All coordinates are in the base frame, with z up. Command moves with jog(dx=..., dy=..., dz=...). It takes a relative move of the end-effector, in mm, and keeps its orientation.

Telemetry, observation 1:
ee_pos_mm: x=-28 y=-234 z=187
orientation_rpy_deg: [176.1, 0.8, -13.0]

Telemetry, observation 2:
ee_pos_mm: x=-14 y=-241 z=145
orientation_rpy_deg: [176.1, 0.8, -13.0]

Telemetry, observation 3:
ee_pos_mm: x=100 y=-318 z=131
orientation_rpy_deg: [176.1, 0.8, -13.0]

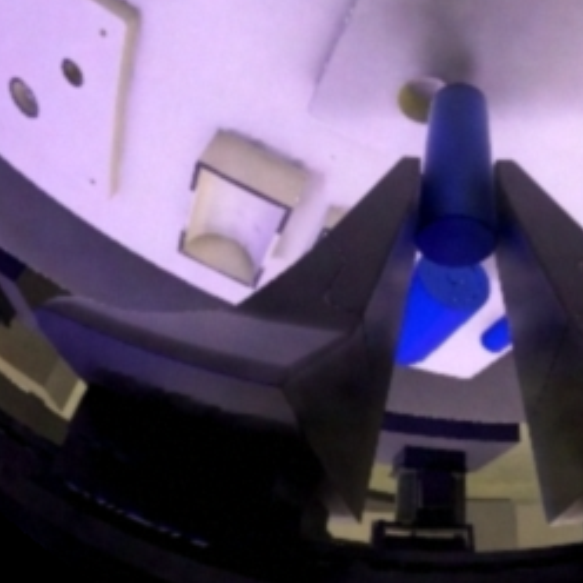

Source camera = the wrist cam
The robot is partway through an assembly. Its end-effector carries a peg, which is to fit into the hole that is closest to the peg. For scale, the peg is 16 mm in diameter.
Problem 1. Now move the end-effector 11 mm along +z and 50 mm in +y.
jog(dx=0, dy=50, dz=11)
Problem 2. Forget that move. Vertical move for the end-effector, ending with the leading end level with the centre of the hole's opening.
jog(dx=0, dy=0, dz=-10)
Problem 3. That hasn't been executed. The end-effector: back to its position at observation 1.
jog(dx=-128, dy=84, dz=56)
